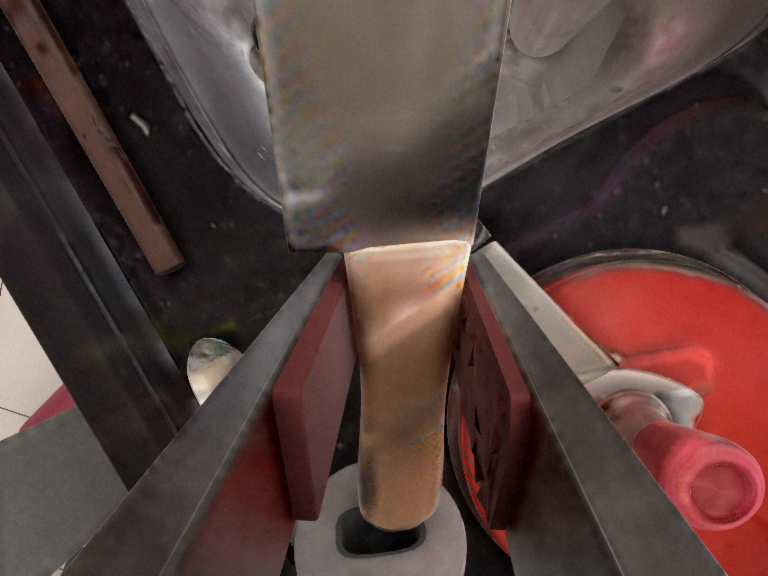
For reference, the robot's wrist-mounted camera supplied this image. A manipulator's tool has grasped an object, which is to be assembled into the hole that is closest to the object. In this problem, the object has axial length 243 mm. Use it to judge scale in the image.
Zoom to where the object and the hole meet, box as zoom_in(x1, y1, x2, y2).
zoom_in(260, 206, 630, 576)
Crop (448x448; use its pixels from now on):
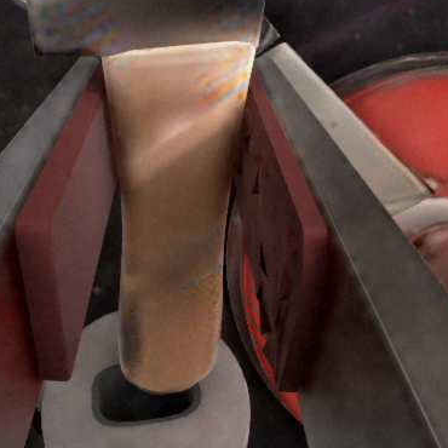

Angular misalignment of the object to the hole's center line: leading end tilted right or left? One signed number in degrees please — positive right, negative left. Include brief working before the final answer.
Leading end at x=167, y=370
50 mm back along its center line: x=168, y=279
If it were straight, that would be at x=168, y=237
The difference has a component of 0.9 px left
At about 4.13 px/mm, that's 0.9 / 4.13 = 0.2 mm
Its back end leans asin(0.2 / 50) = 0° that way
Answer: 0

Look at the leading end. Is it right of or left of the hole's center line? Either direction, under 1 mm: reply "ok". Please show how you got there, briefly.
Leading end at x=167, y=370, hole at x=145, y=390
Gap along the axis ≈ 5.6 mm
Pushed straight in, it lands at x=166, y=382
Its miss has a component of 21.1 px right
Scale that way ≈ 3.31 px/mm
Offset = 21.1 / 3.31 = 6.4 mm
Answer: Right

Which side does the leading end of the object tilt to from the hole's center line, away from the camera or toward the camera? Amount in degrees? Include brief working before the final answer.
Leading end at x=167, y=370
50 mm back along its center line: x=168, y=279
If it were straight, that would be at x=168, y=237
The difference has a component of 36.8 px toward the camera
At about 3.02 px/mm, that's 36.8 / 3.02 = 12.2 mm
Its back end leans asin(12.2 / 50) = 14° that way, so its leading end points away from the camera
Answer: Away, 14°

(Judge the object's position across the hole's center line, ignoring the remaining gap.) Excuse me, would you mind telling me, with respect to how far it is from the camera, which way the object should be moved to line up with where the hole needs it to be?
Nearer the camera

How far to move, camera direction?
2.3 mm toward the camera.

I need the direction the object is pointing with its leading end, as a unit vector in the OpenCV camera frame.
[0.02, 0.79, 0.61]

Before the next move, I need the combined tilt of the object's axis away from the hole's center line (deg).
14°
